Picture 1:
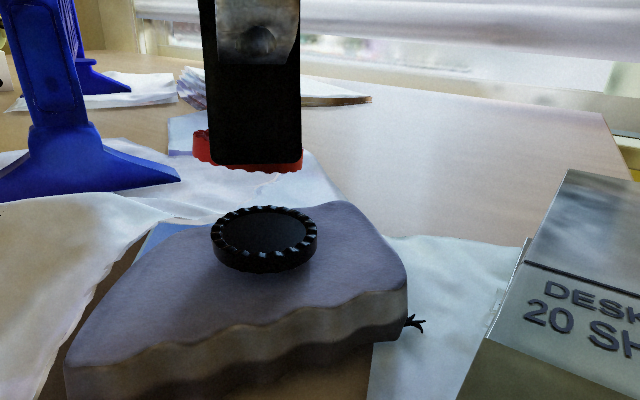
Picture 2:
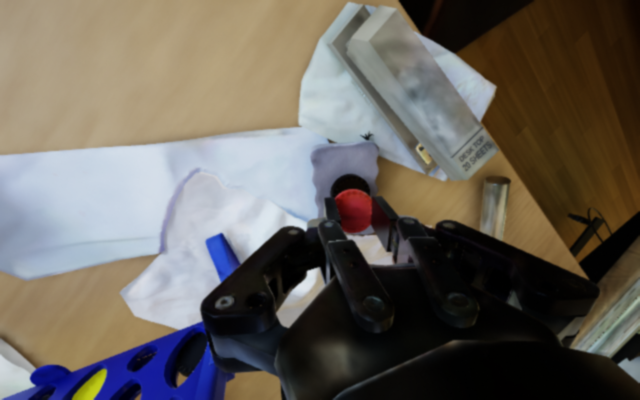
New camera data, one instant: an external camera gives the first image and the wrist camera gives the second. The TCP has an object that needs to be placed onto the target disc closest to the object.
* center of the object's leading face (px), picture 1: (248, 160)
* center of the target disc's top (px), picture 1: (264, 227)
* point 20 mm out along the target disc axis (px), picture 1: (263, 163)
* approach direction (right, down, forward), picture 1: [-0.05, 0.90, 0.43]
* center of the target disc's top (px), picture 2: (351, 195)
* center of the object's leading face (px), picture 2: (352, 209)
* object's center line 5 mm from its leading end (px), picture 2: (354, 211)
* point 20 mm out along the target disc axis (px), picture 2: (360, 204)
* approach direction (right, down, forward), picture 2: [-0.21, -0.37, 0.90]
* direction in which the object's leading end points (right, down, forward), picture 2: [-0.06, -0.24, 0.97]
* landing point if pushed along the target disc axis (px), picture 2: (344, 200)
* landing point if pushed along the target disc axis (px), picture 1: (250, 219)
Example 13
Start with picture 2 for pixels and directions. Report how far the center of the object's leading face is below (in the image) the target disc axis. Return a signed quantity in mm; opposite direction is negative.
3.8
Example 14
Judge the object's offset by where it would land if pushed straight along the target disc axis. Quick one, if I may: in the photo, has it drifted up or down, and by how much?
Down, 3.8 mm
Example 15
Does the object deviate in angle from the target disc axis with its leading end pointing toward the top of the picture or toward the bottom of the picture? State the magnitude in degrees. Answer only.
9° down
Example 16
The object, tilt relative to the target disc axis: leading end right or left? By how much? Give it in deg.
8° right
